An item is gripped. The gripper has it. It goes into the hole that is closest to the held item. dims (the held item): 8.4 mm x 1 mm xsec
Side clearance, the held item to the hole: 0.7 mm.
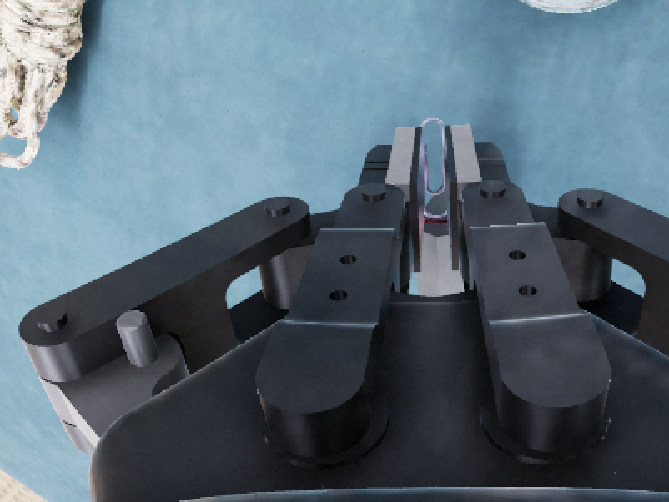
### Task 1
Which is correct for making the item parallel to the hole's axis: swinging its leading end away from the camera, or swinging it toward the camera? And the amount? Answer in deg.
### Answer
8° away
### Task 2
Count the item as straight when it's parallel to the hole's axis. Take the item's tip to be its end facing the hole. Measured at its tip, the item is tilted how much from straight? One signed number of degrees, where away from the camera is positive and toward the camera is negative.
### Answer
-8°
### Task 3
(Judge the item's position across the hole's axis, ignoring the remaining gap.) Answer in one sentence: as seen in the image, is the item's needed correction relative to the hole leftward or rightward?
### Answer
Its needed correction is rightward.
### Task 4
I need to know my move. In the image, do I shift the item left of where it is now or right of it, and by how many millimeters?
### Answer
Right of it, 2 mm
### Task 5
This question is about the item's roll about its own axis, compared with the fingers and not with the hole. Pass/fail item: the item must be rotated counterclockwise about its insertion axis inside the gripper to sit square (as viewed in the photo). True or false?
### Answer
False
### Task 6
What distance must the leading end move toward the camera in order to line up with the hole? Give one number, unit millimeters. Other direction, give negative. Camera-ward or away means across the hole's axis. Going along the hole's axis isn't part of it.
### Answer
0
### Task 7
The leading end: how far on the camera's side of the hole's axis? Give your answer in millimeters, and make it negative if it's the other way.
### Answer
0
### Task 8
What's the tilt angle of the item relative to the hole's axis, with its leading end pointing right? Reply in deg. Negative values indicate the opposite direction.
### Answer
0
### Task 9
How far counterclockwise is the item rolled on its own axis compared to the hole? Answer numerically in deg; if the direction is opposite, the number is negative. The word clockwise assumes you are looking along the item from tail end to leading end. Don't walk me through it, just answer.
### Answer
+26
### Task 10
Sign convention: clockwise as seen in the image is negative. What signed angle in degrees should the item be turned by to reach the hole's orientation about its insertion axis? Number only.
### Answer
-26
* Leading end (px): (436, 218)
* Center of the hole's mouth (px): (442, 221)
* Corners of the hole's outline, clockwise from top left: (426, 218), (461, 220), (459, 224), (424, 222)
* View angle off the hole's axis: 61°
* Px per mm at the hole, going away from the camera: 1.8
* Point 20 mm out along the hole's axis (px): (440, 156)
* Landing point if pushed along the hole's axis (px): (436, 222)
